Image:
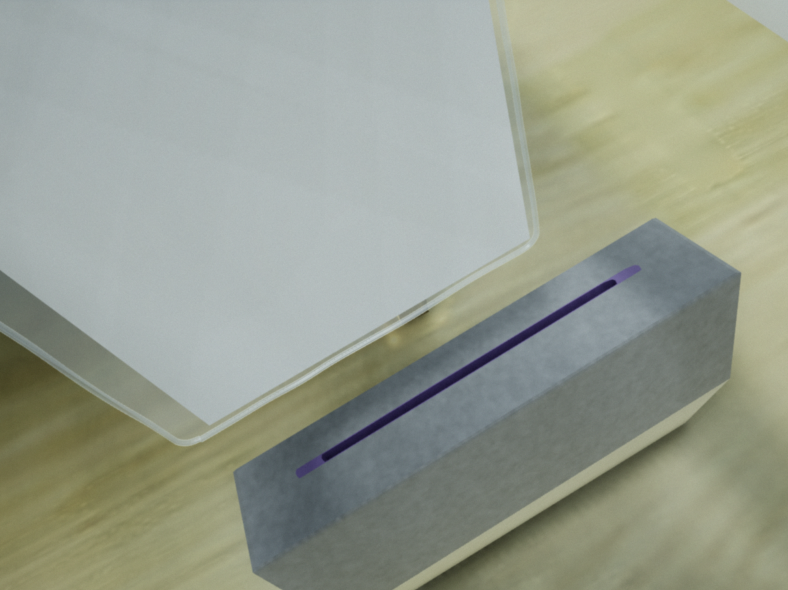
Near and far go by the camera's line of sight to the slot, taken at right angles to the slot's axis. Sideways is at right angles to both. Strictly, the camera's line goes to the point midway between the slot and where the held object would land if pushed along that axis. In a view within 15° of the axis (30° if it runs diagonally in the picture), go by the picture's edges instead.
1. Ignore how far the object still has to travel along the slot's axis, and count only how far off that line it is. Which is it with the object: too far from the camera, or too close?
Too close to the camera, 4 mm.
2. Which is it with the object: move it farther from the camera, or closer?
Move it farther from the camera, 4 mm.
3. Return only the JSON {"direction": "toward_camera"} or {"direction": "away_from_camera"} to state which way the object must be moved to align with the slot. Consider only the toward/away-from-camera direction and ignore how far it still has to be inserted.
{"direction": "away_from_camera"}
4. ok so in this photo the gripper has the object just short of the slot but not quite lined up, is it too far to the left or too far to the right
too far to the left
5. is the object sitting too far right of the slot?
no
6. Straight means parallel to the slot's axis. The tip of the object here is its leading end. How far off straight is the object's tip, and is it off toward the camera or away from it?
6°, away from the camera
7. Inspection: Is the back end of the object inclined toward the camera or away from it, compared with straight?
The back end is inclined 6° toward the camera.
